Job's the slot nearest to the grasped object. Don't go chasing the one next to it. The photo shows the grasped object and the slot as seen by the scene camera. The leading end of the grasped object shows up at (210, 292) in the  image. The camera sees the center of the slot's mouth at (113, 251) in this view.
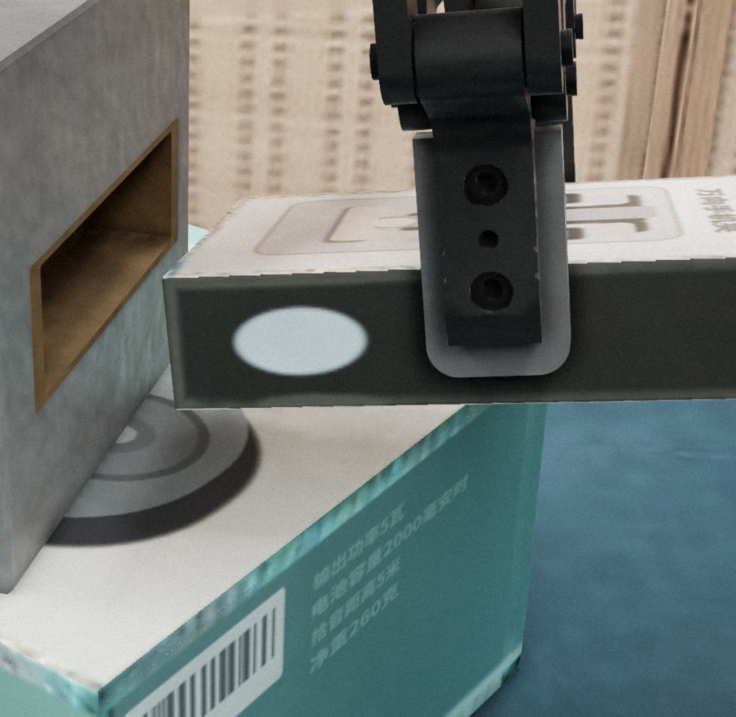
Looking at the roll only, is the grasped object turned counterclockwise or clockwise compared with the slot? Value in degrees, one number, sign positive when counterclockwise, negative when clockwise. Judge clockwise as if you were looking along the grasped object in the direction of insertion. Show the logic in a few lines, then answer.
Across its leading end, its midline runs from (205, 231) to (216, 352)
Matched to the slot, that would run from (203, 235) to (218, 349)
So it's rolled about 10° clockwise
=> -10

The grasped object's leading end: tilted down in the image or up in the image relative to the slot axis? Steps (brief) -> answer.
Leading end at (210, 292)
50 mm back along its center line: (483, 282)
If it were straight, that would be at (480, 329)
The difference has a component of 46.9 px up in the image
At about 5.61 px/mm, that's 46.9 / 5.61 = 8.4 mm
Its back end leans asin(8.4 / 50) = 10° that way, so its leading end points down in the image
=> down

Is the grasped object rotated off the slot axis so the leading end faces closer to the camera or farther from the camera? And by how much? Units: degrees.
closer, 2 degrees
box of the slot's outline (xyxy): [40, 130, 171, 395]
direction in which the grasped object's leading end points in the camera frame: [-0.98, 0.03, 0.19]

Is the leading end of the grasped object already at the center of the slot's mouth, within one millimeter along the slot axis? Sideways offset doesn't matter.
no
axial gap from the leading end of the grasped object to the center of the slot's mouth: 20.1 mm
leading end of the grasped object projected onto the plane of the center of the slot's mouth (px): (107, 279)
